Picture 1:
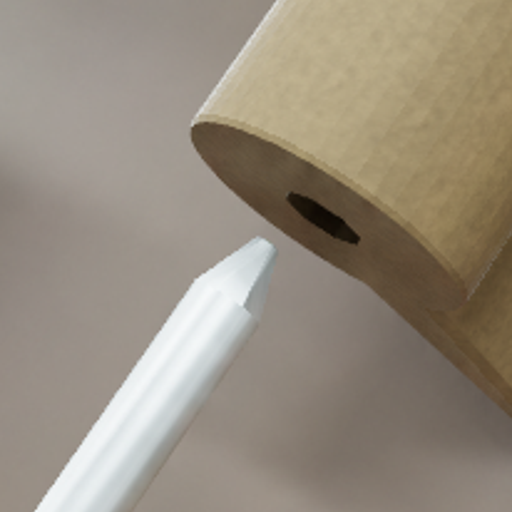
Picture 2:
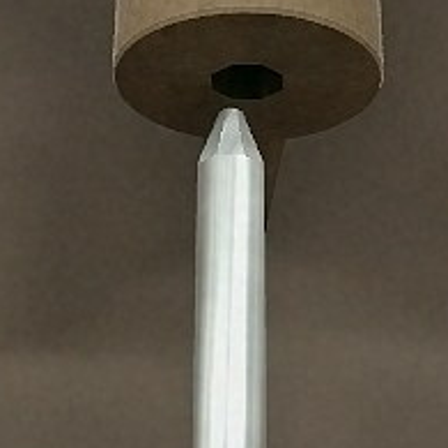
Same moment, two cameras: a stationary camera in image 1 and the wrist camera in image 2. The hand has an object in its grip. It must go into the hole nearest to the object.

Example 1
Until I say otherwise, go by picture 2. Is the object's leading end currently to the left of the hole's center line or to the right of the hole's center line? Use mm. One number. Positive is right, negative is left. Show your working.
Leading end at (230, 111), hole at (247, 82)
Gap along the axis ≈ 4.9 mm
Pushed straight in, it lands at (231, 72)
Its miss has a component of 15.9 px left
Scale that way ≈ 8.96 px/mm
Offset = 15.9 / 8.96 = 1.8 mm
So: -1.8
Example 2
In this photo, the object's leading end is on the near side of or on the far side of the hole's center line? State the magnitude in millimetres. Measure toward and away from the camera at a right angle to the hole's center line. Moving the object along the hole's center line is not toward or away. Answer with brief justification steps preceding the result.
Picture 2: leading end at (230, 111), hole at (247, 82)
Picture 1: leading end at (268, 243), hole at (322, 218)
Let g be the gap along the axis, d the offset away from picture 2's camera, and s the offset to the right in picture 2
s ≈ -1.8 mm
In picture 2 it looks 3.2 mm out along the axis: 0.88 g + 0.48 d = 3.2
In picture 1 it looks -2.8 mm across the axis (right is positive): 0.74 d + 0.67 s = -2.8
Solving: g = 4.8 mm, d = -2.2 mm
So: Near side, 2.2 mm
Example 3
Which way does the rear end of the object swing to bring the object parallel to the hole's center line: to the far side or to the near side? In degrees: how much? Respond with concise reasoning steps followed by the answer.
If it were straight, the object would be seen about 62° from end-on
It's seen about 62° from end-on
Its rear end leans 62 - 62 = 0°
So: 0°
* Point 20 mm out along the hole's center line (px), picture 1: (202, 394)
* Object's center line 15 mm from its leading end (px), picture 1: (177, 375)
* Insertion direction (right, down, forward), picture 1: [0.57, -0.81, 0.16]
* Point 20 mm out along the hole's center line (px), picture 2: (246, 250)
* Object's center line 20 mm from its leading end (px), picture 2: (230, 285)
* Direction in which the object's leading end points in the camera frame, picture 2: [0.03, -0.85, 0.53]
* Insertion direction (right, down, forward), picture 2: [0.04, -0.85, 0.52]
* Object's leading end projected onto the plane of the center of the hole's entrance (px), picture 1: (297, 201)
